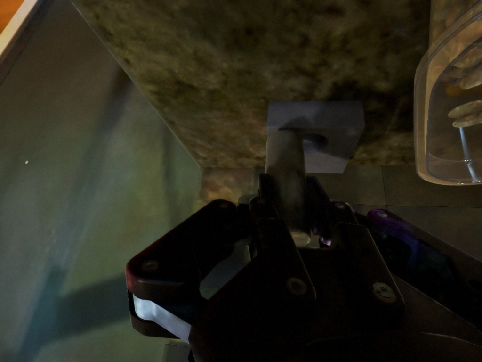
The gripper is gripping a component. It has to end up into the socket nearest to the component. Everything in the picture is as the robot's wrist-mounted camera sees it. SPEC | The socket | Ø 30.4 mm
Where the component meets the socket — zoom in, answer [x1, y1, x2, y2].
[170, 50, 400, 280]
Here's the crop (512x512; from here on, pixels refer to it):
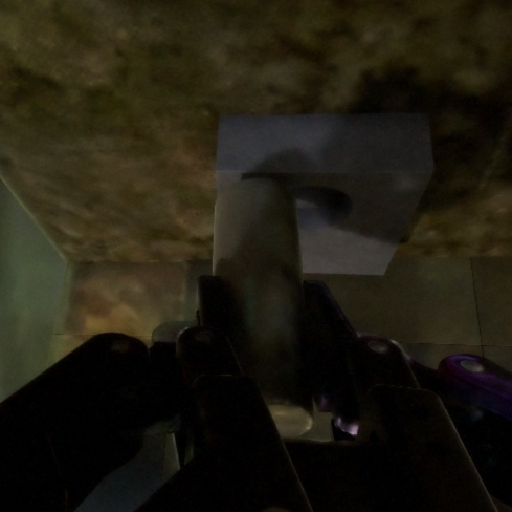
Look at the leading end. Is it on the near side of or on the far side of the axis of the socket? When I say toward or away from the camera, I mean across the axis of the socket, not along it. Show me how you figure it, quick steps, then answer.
Leading end at (255, 206), socket at (310, 209)
Gap along the axis ≈ 11.9 mm
Pushed straight in, it lands at (256, 177)
Its miss has a component of 32.5 px to the near side
Scale that way ≈ 1.58 px/mm
Offset = 32.5 / 1.58 = 20.6 mm
Answer: near side
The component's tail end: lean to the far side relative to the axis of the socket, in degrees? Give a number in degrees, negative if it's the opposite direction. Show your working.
If it were straight, the component would be seen about 57° from end-on
It's seen about 46° from end-on
Its tail end leans 57 - 46 = 11° to the near side, so its leading end points to the far side
Answer: -11
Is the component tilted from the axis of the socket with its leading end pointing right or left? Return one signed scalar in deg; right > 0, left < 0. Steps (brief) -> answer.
Leading end at (255, 206)
50 mm back along its center line: (258, 332)
If it were straight, that would be at (249, 346)
The difference has a component of 9.4 px right
At about 3.4 px/mm, that's 9.4 / 3.4 = 2.8 mm
Its tail end leans asin(2.8 / 50) = 3° that way, so its leading end points left
Answer: -3
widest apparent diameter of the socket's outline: 84 px
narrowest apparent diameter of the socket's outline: 44 px
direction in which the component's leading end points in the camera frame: [0.08, -0.82, 0.57]
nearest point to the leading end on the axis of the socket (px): (310, 236)
